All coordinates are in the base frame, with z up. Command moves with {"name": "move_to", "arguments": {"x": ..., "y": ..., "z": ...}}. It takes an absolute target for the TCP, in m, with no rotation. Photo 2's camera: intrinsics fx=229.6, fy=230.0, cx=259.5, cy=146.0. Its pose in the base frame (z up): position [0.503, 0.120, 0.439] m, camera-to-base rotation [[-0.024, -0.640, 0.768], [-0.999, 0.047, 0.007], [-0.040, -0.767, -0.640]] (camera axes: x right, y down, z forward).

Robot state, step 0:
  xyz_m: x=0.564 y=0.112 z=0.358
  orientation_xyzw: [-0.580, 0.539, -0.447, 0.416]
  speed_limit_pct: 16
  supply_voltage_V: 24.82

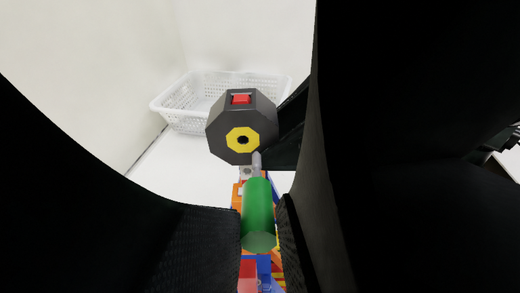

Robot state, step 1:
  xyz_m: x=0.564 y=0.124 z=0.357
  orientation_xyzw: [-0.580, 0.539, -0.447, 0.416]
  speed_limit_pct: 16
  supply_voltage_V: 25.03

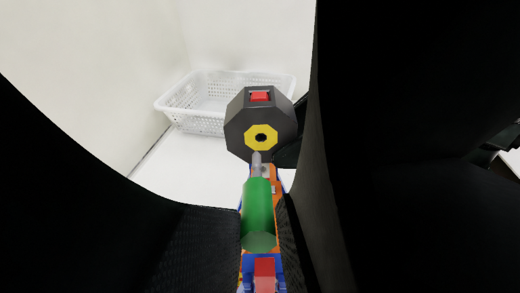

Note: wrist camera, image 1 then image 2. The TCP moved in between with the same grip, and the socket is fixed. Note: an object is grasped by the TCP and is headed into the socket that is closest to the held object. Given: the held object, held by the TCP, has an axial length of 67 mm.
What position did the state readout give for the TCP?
x=0.564 y=0.124 z=0.357

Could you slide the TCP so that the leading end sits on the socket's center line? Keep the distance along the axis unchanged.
{"name": "move_to", "arguments": {"x": 0.564, "y": 0.120, "z": 0.363}}

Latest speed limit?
16%
